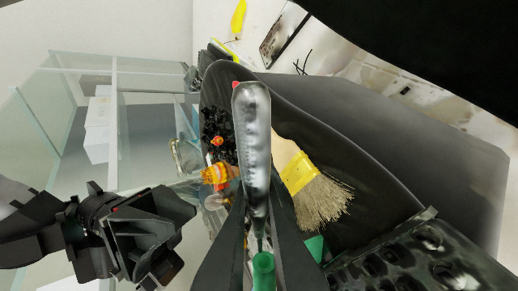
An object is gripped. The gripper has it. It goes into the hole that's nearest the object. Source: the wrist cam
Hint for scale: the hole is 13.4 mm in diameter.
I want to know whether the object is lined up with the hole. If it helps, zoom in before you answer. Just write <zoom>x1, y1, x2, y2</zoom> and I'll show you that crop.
<zoom>220, 191, 320, 291</zoom>
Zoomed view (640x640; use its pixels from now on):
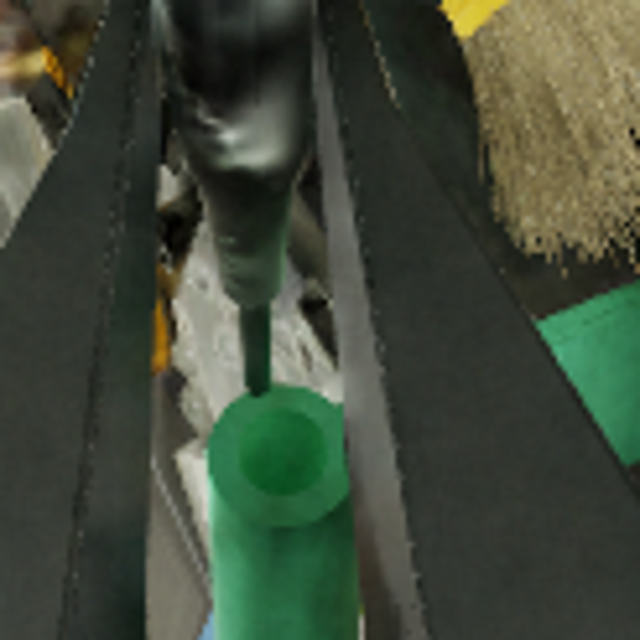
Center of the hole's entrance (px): (282, 450)
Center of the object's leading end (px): (258, 382)
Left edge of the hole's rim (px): (235, 452)
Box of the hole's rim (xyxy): [236, 408, 327, 496]
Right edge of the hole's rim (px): (328, 449)
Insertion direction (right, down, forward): [0.03, 0.96, 0.29]
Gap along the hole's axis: 4 mm
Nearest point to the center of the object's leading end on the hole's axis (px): (281, 430)
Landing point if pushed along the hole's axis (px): (258, 401)
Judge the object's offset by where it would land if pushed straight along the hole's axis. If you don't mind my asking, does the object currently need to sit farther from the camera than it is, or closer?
closer
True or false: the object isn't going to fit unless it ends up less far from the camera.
True
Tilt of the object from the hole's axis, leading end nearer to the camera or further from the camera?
Further
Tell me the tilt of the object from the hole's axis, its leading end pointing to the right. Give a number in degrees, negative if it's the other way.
+0.8
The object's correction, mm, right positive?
3 mm
